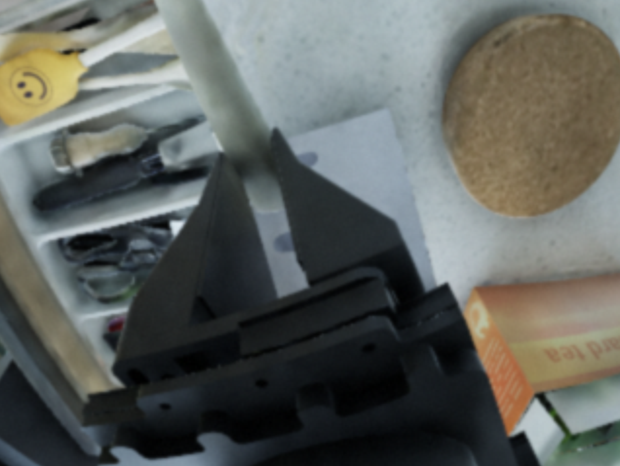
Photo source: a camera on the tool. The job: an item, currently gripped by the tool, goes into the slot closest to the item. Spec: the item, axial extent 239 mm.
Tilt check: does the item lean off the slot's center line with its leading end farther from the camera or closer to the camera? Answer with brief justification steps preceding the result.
If it were straight, the item would be seen about 41° from end-on
It's seen about 47° from end-on
Its tail end leans 47 - 41 = 6° farther from the camera, so its leading end points closer to the camera
Final answer: closer

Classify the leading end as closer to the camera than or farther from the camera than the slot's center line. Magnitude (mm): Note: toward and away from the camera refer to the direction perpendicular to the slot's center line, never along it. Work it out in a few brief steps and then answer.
Leading end at [280, 206], slot at [299, 239]
Gap along the axis ≈ 27.3 mm
Pushed straight in, it lands at [303, 244]
Its miss has a component of 6.2 px closer to the camera
Scale that way ≈ 1.97 px/mm
Offset = 6.2 / 1.97 = 3.1 mm
Final answer: closer, 3.1 mm
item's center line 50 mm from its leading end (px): [225, 99]
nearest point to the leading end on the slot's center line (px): [276, 201]
